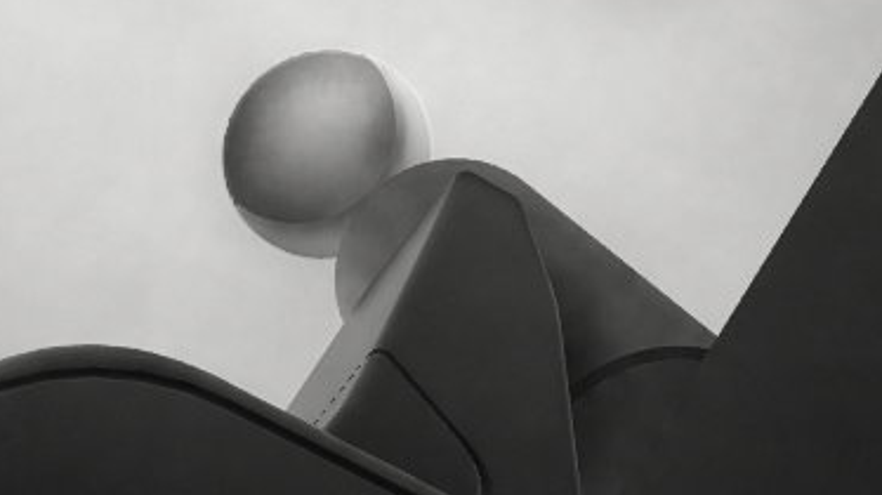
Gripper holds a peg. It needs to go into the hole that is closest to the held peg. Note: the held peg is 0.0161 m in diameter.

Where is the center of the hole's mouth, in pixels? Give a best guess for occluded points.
(328, 154)
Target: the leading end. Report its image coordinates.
(449, 272)
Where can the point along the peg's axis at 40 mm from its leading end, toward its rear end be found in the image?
(617, 449)
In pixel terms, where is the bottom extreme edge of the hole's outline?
(328, 257)
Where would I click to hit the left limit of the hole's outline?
(223, 158)
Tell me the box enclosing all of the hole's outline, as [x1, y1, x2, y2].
[224, 51, 430, 257]
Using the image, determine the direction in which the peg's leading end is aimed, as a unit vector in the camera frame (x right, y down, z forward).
[-0.21, -0.17, 0.96]
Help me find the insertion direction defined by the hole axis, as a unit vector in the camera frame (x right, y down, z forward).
[-0.21, -0.15, 0.97]
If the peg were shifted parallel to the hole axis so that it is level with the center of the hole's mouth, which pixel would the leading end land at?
(356, 183)
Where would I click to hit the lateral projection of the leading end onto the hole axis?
(416, 238)
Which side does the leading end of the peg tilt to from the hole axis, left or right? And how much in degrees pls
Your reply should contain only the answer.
Right, 0.1°
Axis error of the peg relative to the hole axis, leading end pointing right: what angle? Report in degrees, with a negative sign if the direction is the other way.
0.1
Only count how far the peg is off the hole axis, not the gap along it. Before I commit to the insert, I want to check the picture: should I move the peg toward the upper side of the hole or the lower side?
Move it toward the upper side in the picture.
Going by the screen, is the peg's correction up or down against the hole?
The correction is up on the screen.
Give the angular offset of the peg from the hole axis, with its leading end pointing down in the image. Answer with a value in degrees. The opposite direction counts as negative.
-1.1
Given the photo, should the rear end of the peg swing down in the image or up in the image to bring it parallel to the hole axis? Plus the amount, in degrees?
Up, 1.1°
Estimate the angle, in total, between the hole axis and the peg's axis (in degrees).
1.1°
